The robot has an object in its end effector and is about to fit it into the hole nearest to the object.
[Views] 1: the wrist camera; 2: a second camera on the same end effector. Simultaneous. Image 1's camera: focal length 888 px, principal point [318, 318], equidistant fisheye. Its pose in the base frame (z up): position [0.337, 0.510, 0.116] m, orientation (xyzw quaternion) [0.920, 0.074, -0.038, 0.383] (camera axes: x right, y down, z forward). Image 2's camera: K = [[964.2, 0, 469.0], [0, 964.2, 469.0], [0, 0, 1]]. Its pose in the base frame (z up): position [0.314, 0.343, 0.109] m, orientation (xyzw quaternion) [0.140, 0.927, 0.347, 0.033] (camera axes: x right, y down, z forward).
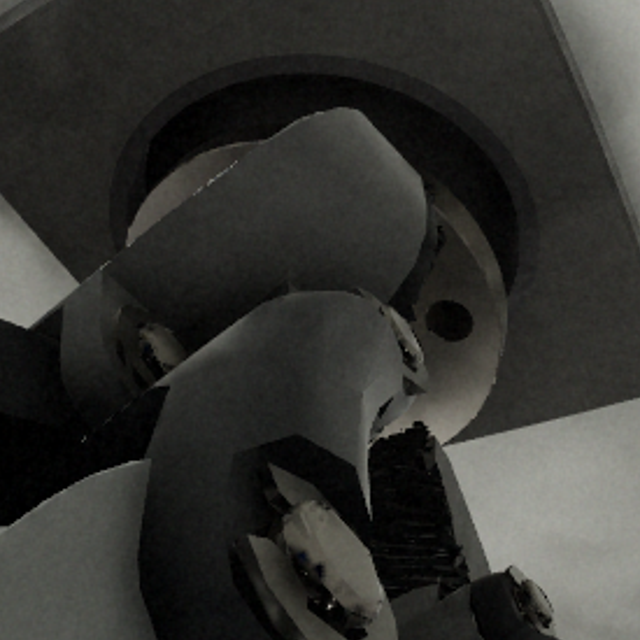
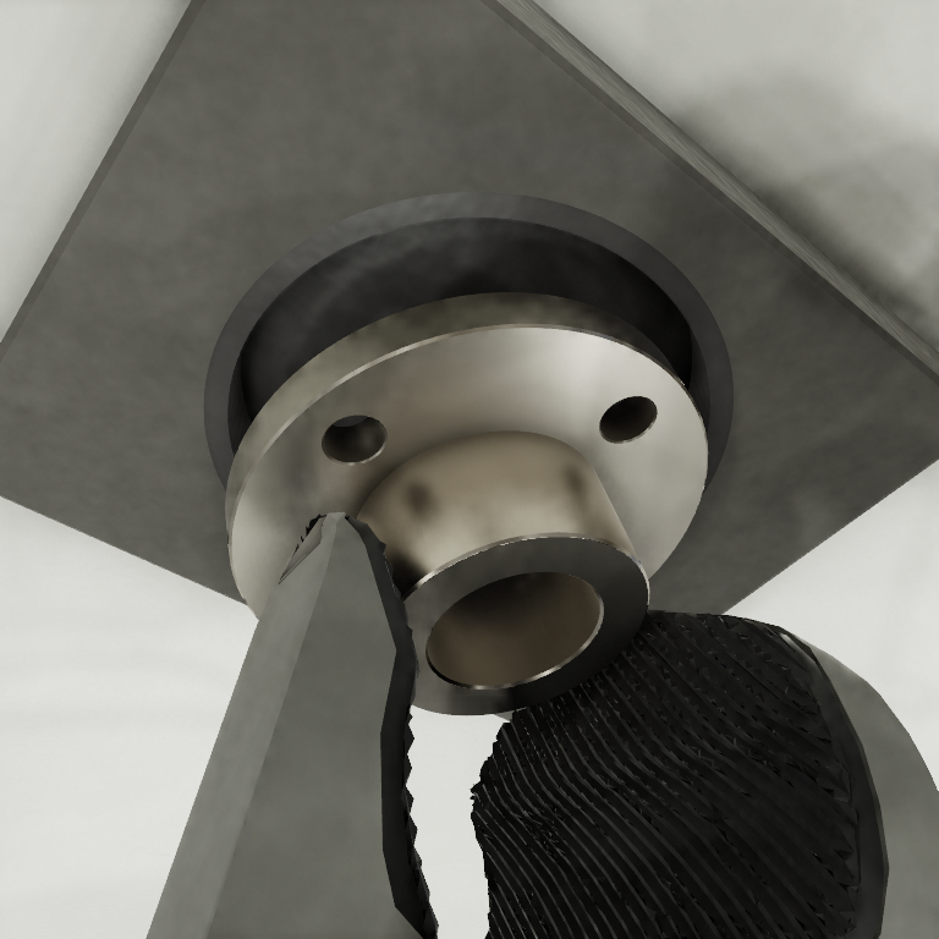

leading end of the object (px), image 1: [314, 300]
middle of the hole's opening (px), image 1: [319, 249]
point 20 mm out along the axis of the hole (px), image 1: [301, 341]
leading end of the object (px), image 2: [466, 492]
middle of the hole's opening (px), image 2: [470, 438]
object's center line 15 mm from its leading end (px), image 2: [499, 586]
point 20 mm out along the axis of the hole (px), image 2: [476, 548]
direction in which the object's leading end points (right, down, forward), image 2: [-0.24, -0.67, 0.70]
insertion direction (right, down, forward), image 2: [-0.04, -0.65, 0.76]
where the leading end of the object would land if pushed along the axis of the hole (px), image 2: [463, 436]
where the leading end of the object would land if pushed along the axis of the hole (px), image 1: [323, 252]
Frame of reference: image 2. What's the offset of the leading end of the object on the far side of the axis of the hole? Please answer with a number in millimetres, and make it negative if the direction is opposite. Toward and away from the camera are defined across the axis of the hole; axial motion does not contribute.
0
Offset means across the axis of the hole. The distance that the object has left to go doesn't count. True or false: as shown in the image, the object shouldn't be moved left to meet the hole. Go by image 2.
True
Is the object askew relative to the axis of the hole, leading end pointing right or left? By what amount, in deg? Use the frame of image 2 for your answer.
12° left
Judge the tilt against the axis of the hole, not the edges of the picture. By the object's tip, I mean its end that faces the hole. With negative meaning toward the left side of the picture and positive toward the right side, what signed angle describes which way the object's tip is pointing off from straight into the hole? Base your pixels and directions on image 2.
-12°
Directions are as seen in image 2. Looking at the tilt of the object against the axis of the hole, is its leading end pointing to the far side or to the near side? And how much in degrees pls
4° to the near side
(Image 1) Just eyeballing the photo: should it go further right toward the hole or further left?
It should go further left.
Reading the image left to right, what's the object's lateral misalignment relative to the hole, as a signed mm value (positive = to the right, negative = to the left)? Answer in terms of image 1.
+1 mm
